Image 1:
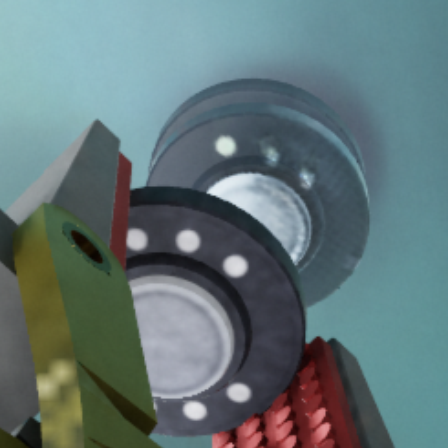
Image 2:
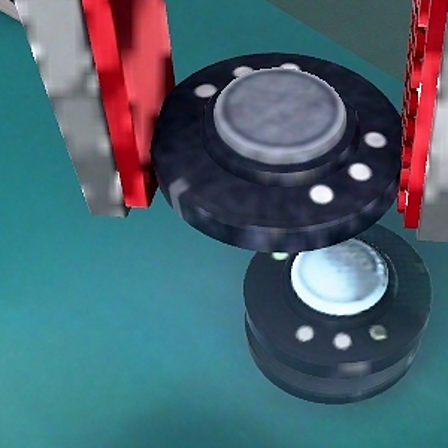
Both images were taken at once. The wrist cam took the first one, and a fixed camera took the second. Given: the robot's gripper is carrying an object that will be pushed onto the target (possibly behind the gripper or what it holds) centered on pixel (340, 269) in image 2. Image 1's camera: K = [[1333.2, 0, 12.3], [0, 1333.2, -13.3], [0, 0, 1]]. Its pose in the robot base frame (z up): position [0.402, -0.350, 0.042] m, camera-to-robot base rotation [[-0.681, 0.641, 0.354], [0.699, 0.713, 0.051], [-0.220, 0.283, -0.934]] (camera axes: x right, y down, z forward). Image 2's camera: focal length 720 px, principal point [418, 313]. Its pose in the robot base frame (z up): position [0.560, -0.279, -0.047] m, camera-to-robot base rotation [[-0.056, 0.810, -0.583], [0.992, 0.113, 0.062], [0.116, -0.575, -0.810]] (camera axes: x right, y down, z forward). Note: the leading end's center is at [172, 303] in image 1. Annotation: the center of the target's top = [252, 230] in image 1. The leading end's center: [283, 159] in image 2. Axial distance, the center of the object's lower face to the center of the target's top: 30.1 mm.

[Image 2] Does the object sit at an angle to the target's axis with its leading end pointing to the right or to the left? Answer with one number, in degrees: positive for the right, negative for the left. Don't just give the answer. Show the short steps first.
Leading end at [283, 159]
10 mm back along its center line: [280, 106]
If it were straight, that would be at [280, 104]
The difference has a component of 0.5 px to the right
At about 7.43 px/mm, that's 0.5 / 7.43 = 0.1 mm
Its tail end leans asin(0.1 / 10) = 1° that way, so its leading end points to the left
Final answer: -1
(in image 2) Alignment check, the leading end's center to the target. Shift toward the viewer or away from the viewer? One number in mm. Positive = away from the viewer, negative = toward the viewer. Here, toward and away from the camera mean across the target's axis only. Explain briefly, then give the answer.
Image 2: leading end at [283, 159], target at [340, 269]
Image 1: leading end at [172, 303], target at [252, 230]
Let g be the gap along the axis, d the offset away from image 2's camera, and s the offset to the right in image 2
s ≈ -9.4 mm
In image 2 it looks 15.9 mm out along the axis: 0.62 g + 0.78 d + 0.04 s = 15.9
In image 1 it looks 11.3 mm out along the axis: 0.45 g - 0.74 d + 0.49 s = 11.3
Solving: g = 30.2 mm, d = -3.1 mm
Final answer: 3.1
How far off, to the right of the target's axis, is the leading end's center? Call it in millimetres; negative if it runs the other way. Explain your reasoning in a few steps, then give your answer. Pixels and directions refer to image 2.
Leading end at [283, 159], target at [340, 269]
Gap along the axis ≈ 30.1 mm
Pushed straight on, it lands at [288, 282]
Its miss has a component of 51.5 px to the left
Scale that way ≈ 5.48 px/mm
Offset = 51.5 / 5.48 = 9.4 mm
Final answer: -9.4
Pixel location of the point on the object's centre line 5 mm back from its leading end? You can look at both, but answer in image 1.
[168, 323]
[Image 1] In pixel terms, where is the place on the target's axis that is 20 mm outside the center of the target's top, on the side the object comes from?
[245, 293]
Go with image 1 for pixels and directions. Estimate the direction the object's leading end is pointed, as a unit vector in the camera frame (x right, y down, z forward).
[0.23, -0.31, 0.92]
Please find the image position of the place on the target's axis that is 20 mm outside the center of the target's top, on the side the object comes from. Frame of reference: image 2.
[343, 193]
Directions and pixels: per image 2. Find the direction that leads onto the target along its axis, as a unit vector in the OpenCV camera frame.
[-0.12, 0.57, 0.81]
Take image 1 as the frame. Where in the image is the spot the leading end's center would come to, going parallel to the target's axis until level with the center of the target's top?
[192, 207]
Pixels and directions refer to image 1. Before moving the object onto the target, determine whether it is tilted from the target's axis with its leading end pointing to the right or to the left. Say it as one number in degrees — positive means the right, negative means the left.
1
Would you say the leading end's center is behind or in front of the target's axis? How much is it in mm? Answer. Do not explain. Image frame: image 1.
in front, 2.0 mm
